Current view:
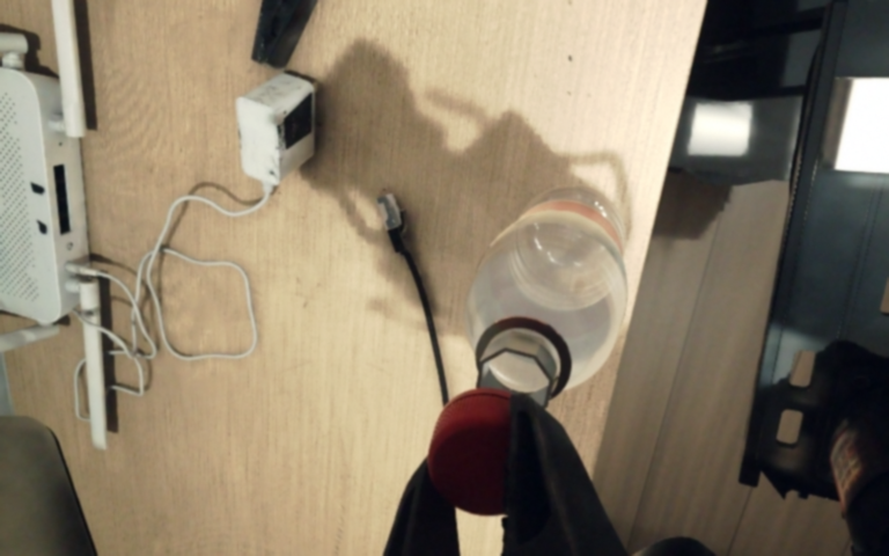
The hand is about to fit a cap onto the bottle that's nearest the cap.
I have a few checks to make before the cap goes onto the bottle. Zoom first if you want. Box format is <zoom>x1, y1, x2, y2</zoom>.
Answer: <zoom>360, 260, 600, 500</zoom>
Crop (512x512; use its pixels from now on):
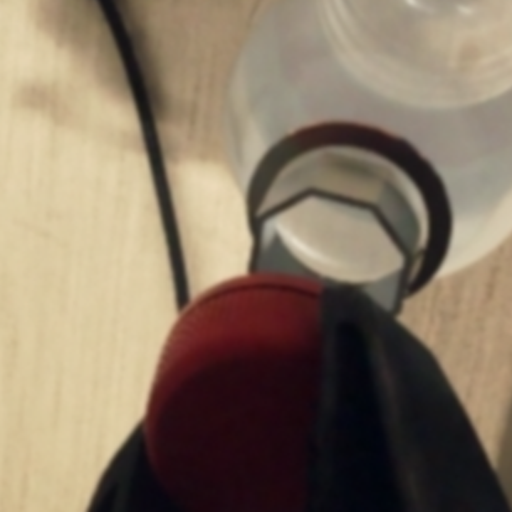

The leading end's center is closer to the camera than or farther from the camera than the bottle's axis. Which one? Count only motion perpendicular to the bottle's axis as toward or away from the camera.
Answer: farther

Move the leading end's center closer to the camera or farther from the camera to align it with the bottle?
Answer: closer

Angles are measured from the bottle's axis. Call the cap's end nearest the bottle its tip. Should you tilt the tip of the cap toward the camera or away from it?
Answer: toward

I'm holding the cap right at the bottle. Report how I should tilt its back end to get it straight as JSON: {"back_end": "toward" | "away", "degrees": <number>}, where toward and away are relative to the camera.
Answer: {"back_end": "away", "degrees": 3}

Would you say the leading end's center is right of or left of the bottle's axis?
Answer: left

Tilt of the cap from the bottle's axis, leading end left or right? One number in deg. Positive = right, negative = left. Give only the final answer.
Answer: -6

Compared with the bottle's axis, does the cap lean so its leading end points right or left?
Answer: left
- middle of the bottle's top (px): (327, 265)
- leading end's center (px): (276, 376)
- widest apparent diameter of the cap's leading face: 235 px
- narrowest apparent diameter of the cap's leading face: 198 px
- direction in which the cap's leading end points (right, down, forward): [0.18, -0.30, 0.94]
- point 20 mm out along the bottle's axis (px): (299, 334)
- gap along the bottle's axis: 25.1 mm
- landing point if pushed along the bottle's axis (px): (314, 284)
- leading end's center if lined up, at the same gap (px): (291, 355)
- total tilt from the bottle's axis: 7°
